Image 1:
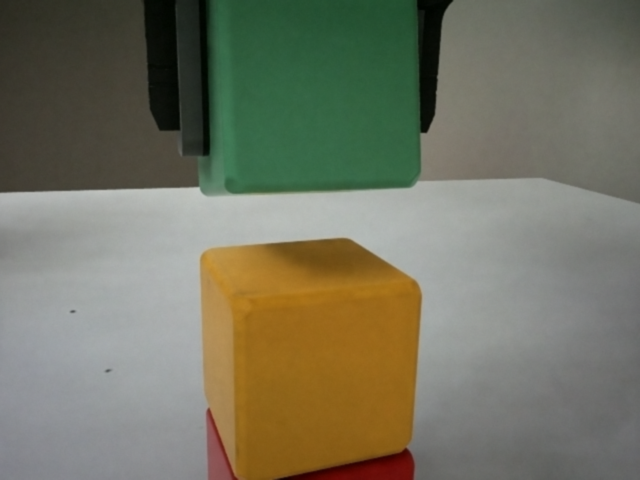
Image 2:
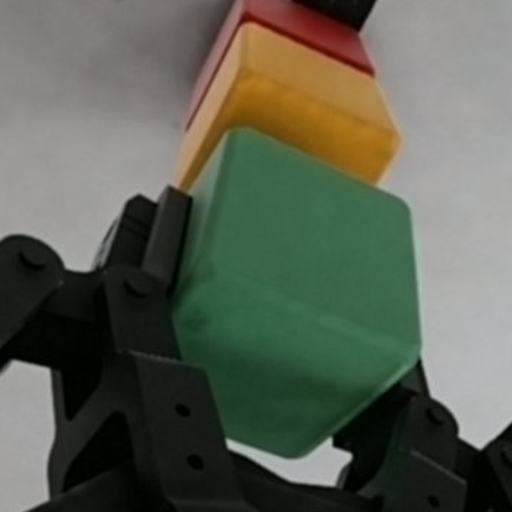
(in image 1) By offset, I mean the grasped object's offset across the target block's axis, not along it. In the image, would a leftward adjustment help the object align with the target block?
No

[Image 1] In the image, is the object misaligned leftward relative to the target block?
Yes

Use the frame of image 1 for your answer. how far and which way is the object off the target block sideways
0.7 mm left

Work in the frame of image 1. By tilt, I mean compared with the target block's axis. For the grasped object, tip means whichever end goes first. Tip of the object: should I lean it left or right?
Left.

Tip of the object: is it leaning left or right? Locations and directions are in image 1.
Right.

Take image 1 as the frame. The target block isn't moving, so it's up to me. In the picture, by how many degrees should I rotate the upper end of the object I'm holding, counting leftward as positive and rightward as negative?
-3°

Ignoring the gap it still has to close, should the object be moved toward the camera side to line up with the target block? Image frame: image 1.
Yes

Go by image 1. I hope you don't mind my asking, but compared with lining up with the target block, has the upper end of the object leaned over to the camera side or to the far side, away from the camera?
Far side
